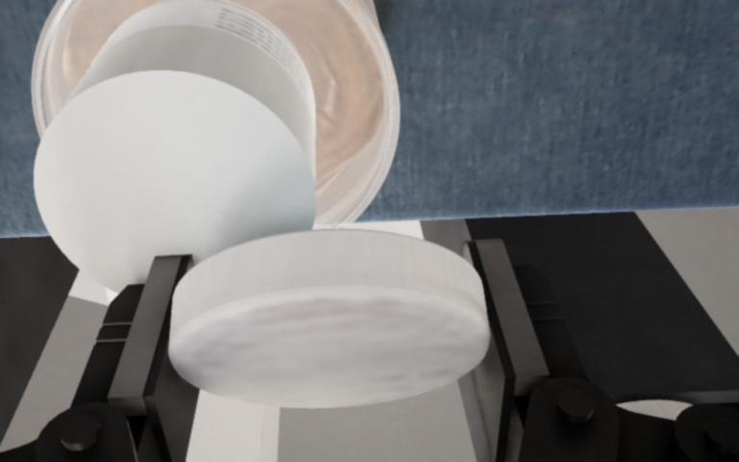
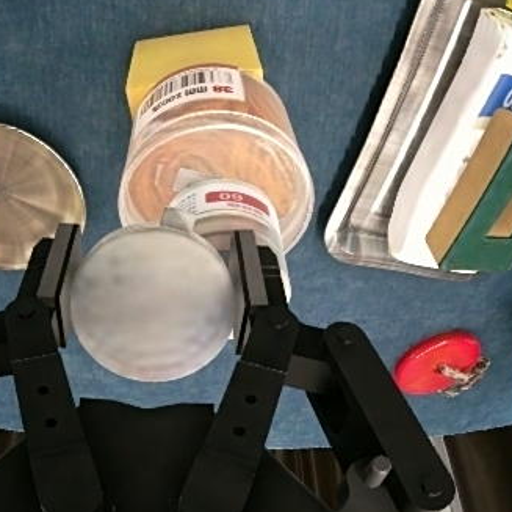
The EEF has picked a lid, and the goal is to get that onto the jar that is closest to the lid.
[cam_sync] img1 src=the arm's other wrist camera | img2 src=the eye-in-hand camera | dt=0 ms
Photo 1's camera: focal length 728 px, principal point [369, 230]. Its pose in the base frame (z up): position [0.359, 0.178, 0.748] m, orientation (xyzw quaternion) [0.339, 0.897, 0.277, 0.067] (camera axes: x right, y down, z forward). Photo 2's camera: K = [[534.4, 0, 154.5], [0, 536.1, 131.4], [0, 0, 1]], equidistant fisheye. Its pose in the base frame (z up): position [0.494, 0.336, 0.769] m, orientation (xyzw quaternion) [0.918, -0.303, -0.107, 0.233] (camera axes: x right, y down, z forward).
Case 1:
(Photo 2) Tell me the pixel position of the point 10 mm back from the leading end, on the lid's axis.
[152, 309]

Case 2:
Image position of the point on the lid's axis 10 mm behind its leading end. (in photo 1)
[332, 360]

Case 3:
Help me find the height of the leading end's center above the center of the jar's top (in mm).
14.0

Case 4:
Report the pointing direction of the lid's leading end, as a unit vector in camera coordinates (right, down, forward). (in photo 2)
[0.03, -0.04, 1.00]

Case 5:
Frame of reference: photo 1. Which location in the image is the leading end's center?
[330, 304]

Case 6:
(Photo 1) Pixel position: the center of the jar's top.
[178, 202]

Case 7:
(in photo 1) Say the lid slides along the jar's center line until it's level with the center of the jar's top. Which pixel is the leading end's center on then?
[328, 257]

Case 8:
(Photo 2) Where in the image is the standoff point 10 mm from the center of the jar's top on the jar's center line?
[226, 319]

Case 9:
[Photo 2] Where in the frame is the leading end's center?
[153, 298]

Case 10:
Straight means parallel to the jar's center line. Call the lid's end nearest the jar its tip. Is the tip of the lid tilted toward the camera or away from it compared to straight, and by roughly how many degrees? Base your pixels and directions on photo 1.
Toward the camera, 27°

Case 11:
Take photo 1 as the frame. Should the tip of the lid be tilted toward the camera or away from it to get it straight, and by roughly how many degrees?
Away from the camera, 27°

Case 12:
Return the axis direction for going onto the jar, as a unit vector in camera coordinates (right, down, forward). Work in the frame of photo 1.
[-0.07, -0.54, 0.84]

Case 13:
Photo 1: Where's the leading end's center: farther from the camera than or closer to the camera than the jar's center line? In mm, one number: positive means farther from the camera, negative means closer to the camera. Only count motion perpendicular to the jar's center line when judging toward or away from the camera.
8.2

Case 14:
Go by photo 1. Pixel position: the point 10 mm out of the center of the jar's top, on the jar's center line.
[169, 233]

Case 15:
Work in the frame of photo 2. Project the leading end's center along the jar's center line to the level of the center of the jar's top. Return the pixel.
[155, 269]

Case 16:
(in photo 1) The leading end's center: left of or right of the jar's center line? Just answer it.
Right

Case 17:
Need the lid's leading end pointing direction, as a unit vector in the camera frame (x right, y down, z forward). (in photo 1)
[-0.06, -0.86, 0.50]

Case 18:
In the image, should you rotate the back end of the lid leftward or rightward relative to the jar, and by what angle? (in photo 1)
Leftward, 5°

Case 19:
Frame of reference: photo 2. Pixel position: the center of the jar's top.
[225, 299]

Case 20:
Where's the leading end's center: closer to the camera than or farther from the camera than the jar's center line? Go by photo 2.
Closer
